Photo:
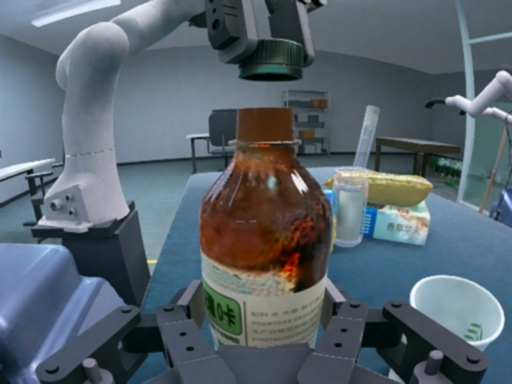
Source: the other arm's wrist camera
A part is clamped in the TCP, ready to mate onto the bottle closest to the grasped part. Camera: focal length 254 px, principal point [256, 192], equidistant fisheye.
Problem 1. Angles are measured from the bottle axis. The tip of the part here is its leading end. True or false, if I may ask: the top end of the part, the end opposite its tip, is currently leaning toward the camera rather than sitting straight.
True

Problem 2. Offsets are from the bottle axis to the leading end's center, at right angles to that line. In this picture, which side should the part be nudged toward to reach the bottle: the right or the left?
It should be nudged toward the left.
